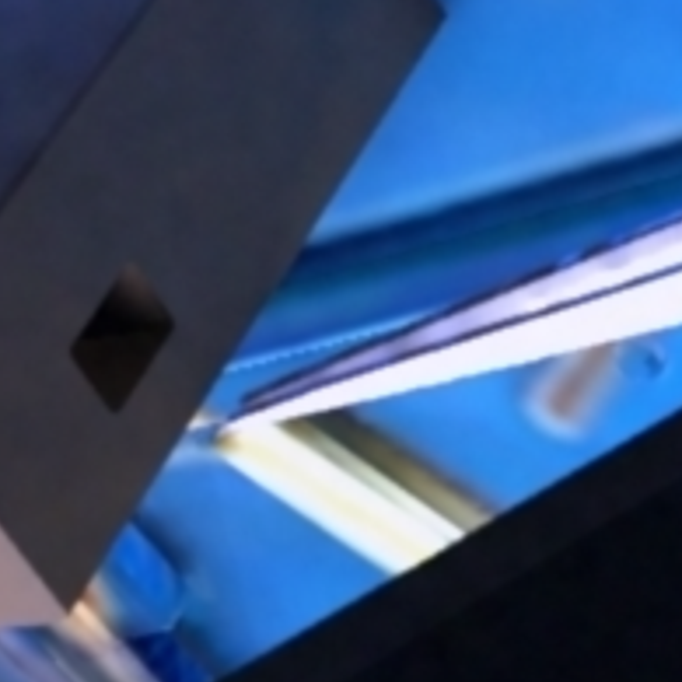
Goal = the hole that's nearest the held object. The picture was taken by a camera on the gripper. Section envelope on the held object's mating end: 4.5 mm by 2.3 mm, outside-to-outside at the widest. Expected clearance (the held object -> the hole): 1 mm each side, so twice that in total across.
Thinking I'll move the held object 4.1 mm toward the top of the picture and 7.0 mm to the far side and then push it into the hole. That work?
Not yet. That move goes the wrong way. Tilt the held object's tail end 9° toward the bottom of the picture and 3° to the far side, pivoting on its leading end. Shift the held object 4.1 mm toward the top of the picture and 7.0 mm to the near side. Then push it straight in.
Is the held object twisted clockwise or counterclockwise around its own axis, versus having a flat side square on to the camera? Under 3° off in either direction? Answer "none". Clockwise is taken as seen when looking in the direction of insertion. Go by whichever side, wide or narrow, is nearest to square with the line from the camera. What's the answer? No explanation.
Counterclockwise
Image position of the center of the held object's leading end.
[238, 411]
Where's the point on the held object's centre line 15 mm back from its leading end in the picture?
[472, 334]
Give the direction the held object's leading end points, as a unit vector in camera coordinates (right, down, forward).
[-0.78, 0.26, 0.57]
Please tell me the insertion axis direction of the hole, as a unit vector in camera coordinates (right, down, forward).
[-0.83, 0.11, 0.54]
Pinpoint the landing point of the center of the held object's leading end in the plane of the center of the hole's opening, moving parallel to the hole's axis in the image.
[232, 411]
